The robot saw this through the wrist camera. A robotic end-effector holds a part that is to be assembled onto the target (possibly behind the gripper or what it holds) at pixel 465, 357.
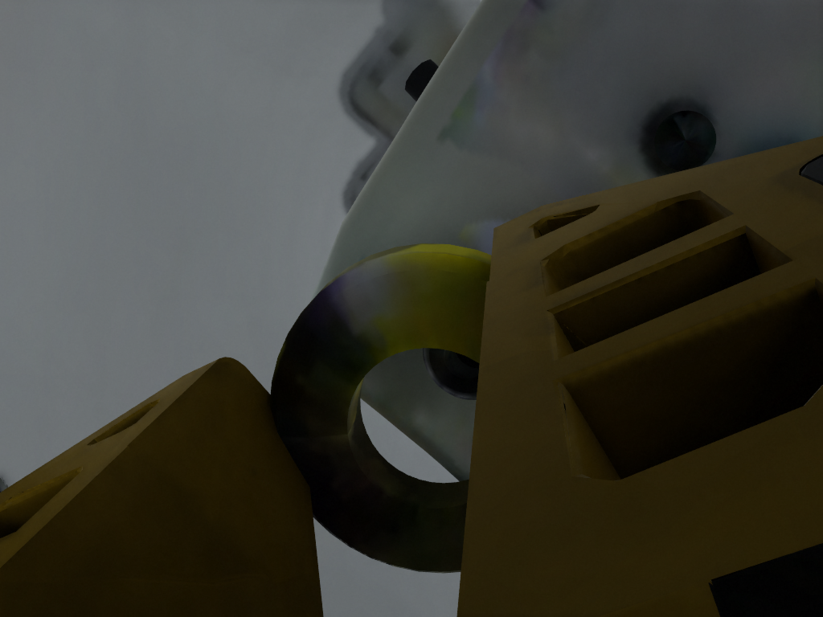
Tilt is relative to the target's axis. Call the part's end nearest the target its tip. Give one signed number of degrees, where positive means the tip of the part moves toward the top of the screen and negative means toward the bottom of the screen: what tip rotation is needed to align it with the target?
-9

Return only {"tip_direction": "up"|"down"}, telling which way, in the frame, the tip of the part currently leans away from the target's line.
{"tip_direction": "up"}

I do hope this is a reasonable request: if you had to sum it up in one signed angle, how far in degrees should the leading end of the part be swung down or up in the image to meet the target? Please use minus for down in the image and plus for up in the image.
-9°

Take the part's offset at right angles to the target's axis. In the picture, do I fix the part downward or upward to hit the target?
Fix it upward in the picture.

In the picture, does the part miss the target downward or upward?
It misses downward in the picture.

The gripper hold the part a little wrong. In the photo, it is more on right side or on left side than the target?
Left side

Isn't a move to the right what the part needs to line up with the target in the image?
Yes

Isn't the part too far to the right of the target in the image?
No

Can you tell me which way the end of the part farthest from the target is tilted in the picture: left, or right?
Right

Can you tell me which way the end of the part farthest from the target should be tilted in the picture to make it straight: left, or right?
Left
